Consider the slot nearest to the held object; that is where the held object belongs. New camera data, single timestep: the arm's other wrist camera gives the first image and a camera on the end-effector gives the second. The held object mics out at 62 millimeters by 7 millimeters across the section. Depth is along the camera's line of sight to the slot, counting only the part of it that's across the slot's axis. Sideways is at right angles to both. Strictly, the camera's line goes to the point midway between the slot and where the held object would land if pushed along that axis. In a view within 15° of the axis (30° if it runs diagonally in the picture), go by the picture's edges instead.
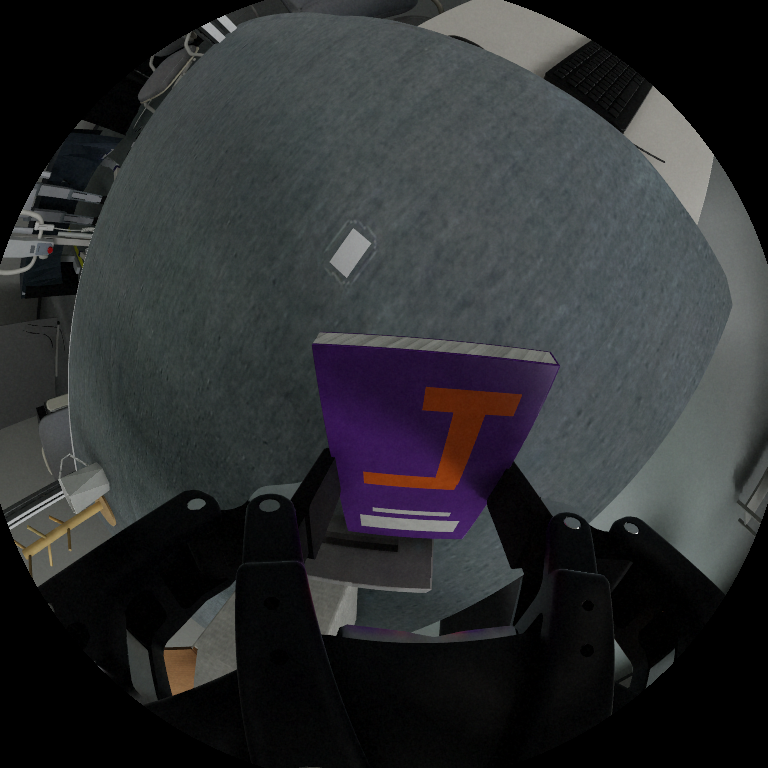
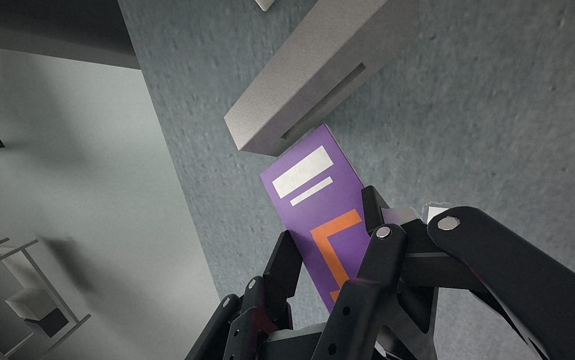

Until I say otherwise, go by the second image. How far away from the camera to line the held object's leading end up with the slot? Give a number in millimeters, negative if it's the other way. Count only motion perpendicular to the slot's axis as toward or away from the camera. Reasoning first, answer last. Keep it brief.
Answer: The second image: leading end at (290, 151), slot at (319, 106)
The first image: leading end at (406, 531), slot at (342, 539)
Let g be the gap along the axis, d the offset away from the second image's camera, and s the offset to the right in the second image
s ≈ -31.1 mm
In the second image it looks 12.9 mm out along the axis: 0.86 g + 0.51 d + 0.07 s = 12.9
In the first image it looks 31.0 mm across the axis (right is positive): 0.84 d - 0.54 s = 31.0
Solving: g = 7.5 mm, d = 16.9 mm
Answer: -16.9
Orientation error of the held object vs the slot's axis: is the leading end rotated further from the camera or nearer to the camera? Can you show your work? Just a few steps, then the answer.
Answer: If it were straight, the held object would be seen about 66° from end-on
It's seen about 71° from end-on
Its tail end leans 71 - 66 = 5° further from the camera, so its leading end points nearer to the camera
Answer: nearer
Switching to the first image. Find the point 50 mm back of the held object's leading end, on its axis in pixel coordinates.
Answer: (416, 485)
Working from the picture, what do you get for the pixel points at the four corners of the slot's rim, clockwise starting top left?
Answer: (292, 524), (398, 539), (397, 552), (289, 536)
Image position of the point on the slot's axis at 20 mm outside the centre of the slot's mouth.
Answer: (336, 529)
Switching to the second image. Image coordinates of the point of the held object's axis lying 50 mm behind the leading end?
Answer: (325, 215)
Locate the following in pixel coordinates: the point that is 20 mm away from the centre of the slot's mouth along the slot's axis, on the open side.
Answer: (335, 131)
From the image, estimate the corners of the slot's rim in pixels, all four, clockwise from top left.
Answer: (280, 137), (363, 60), (366, 67), (286, 139)
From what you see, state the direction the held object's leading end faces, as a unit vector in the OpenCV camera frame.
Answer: [-0.47, -0.86, 0.21]
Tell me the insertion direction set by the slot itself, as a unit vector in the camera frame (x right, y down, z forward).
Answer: [-0.44, -0.85, 0.30]
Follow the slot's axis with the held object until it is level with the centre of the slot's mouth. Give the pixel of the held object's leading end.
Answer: (285, 143)
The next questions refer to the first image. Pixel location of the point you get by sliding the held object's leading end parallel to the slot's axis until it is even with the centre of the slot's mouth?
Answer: (405, 535)
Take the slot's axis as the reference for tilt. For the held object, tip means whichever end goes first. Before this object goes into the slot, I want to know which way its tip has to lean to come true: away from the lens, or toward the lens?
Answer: Away from the lens
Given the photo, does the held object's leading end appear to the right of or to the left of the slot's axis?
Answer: right
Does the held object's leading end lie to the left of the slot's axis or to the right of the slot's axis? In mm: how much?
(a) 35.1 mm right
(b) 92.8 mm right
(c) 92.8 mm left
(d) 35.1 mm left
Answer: a
